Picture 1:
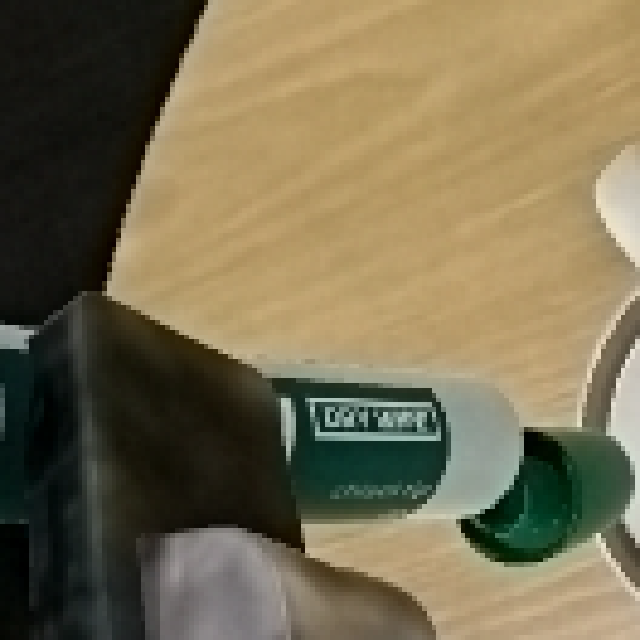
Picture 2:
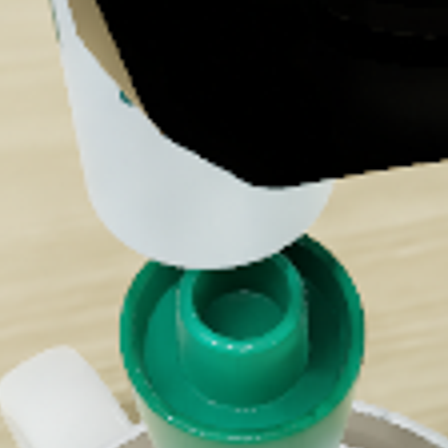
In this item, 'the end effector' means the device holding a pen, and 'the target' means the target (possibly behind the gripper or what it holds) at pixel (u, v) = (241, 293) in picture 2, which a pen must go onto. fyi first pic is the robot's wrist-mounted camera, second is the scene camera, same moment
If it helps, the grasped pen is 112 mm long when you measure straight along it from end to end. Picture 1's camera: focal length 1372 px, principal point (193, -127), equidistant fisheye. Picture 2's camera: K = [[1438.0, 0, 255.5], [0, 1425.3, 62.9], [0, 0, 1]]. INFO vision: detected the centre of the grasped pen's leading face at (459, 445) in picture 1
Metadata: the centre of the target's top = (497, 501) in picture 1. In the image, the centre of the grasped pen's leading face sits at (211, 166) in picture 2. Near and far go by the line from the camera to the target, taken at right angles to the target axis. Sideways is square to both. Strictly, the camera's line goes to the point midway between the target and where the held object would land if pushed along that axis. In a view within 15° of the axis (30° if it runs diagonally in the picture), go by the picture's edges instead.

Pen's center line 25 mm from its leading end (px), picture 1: (346, 444)
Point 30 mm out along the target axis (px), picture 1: (371, 526)
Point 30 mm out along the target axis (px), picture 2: (230, 48)
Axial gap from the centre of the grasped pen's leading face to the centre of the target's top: 5.1 mm
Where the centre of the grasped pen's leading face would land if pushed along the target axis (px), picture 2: (214, 201)
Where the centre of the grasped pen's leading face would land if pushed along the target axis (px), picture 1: (478, 443)

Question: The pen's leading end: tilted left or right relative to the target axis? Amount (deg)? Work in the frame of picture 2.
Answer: 1.0° right

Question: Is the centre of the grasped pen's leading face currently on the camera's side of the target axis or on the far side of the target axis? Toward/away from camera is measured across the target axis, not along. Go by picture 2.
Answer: Far side

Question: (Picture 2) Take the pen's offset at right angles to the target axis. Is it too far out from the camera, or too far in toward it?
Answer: Too far out from the camera, 7.9 mm.

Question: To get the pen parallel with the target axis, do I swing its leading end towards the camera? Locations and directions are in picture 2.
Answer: No

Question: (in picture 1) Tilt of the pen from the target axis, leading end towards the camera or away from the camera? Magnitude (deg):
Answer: 0.9° towards
